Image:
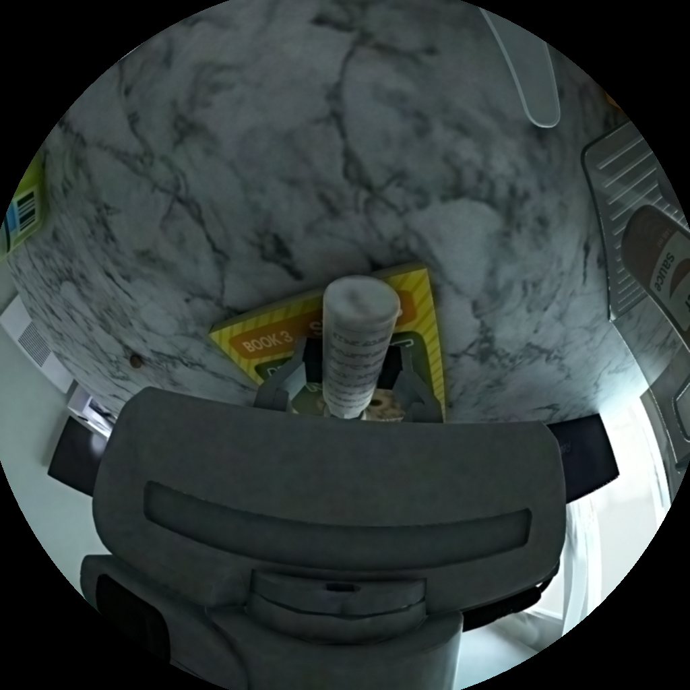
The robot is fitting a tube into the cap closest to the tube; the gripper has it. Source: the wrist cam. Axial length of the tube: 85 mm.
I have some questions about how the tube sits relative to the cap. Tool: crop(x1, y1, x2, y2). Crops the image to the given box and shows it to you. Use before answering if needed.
crop(270, 290, 430, 450)
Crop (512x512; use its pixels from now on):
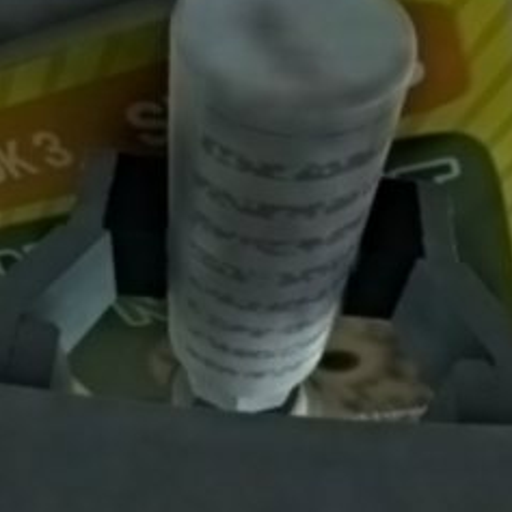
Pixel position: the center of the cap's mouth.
(230, 386)
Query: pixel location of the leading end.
(242, 361)
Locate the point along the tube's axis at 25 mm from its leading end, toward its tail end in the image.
(253, 295)
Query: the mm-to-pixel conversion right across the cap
4.8
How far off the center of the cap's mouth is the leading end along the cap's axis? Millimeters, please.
10.2 mm
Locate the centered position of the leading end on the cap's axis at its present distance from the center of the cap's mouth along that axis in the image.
(220, 361)
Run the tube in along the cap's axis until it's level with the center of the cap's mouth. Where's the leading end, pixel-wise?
(251, 386)
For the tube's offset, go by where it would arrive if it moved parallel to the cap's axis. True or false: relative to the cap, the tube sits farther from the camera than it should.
False
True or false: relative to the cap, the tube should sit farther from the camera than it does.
True
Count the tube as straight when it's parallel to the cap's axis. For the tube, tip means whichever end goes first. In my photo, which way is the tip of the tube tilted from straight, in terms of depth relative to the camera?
Away from the camera
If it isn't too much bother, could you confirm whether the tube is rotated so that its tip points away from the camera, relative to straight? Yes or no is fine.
Yes
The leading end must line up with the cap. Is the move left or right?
left
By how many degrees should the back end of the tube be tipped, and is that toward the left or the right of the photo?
13°, toward the left.
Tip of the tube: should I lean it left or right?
Right.
